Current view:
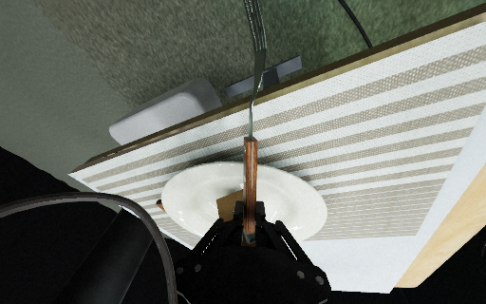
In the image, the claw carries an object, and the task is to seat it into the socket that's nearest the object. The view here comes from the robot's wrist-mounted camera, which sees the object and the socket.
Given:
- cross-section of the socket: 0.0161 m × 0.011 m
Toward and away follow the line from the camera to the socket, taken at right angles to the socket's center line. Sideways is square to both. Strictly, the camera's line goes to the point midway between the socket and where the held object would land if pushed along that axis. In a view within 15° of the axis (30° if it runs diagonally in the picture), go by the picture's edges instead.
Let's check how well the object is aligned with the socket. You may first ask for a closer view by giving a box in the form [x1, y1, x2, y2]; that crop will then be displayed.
[170, 160, 270, 260]
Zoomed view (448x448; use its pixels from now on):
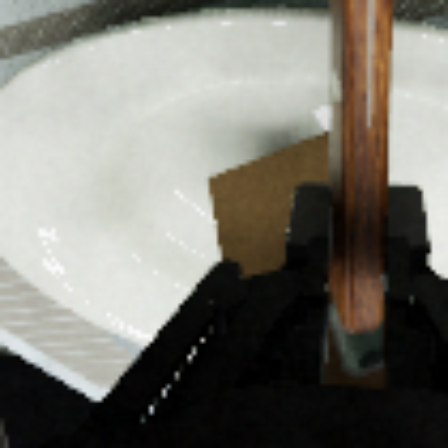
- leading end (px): (356, 311)
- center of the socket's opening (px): (361, 330)
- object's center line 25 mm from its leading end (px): (357, 230)
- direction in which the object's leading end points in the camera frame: [0.00, 0.91, 0.41]
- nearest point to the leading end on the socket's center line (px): (357, 322)
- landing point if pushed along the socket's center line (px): (360, 318)
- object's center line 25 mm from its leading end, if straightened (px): (330, 259)
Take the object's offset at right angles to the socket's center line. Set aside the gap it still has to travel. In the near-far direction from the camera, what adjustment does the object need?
Move it nearer the camera.
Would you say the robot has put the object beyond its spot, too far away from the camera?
Yes
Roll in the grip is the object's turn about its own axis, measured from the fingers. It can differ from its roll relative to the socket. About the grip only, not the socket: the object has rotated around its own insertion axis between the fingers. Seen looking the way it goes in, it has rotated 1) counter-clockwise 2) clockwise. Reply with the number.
1
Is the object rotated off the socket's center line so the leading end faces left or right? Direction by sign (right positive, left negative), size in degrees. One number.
-18.4
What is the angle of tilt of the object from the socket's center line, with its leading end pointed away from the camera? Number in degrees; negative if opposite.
-8.7
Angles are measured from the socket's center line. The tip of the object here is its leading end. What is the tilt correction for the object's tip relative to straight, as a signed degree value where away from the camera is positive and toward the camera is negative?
+8.7°
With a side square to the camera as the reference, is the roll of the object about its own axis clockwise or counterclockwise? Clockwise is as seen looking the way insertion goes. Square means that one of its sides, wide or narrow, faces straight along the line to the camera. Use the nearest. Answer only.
counterclockwise
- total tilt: 20.3 degrees
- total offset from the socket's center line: 0.27 cm
